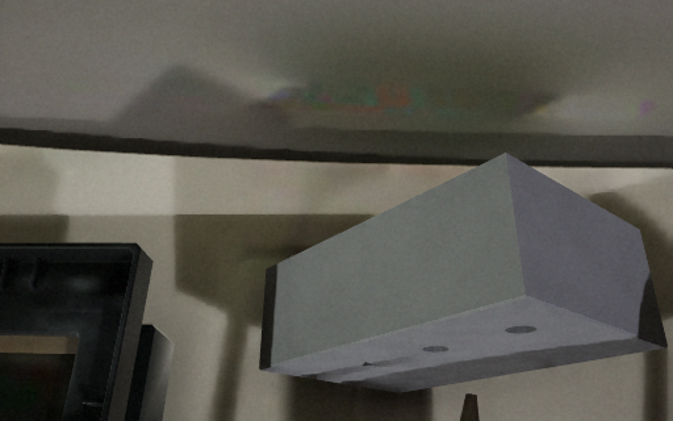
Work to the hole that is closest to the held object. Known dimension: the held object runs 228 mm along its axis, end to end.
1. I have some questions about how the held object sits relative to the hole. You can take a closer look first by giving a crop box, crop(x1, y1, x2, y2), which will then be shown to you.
crop(390, 251, 560, 421)
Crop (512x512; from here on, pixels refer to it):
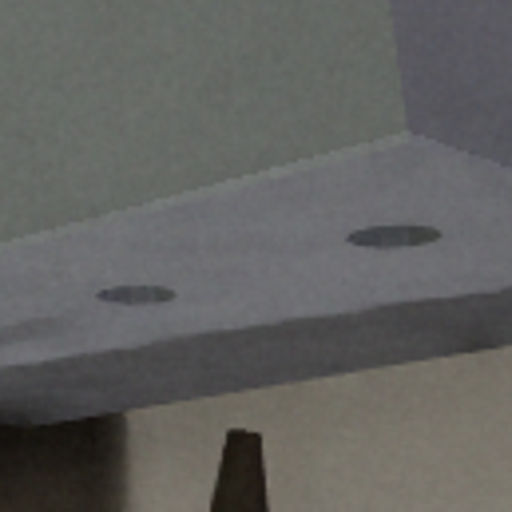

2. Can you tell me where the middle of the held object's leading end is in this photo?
(244,432)

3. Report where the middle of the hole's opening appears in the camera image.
(137,295)

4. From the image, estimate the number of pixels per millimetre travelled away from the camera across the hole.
3.0

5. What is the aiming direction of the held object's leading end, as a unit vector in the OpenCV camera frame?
[0.16, -0.92, 0.37]

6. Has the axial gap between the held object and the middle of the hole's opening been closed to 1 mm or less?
no

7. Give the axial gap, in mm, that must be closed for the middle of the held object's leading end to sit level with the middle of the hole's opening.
10.8 mm

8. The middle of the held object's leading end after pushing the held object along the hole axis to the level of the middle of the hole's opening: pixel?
(231,288)

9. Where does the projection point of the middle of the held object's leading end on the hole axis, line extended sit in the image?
(146,436)

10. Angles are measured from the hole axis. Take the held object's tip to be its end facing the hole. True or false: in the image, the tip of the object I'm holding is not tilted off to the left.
True

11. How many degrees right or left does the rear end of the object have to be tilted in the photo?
9° right.

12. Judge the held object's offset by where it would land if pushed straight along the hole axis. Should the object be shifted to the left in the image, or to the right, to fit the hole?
It should be shifted to the left.

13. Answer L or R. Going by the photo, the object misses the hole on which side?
R

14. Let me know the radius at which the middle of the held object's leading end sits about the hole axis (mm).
7.5
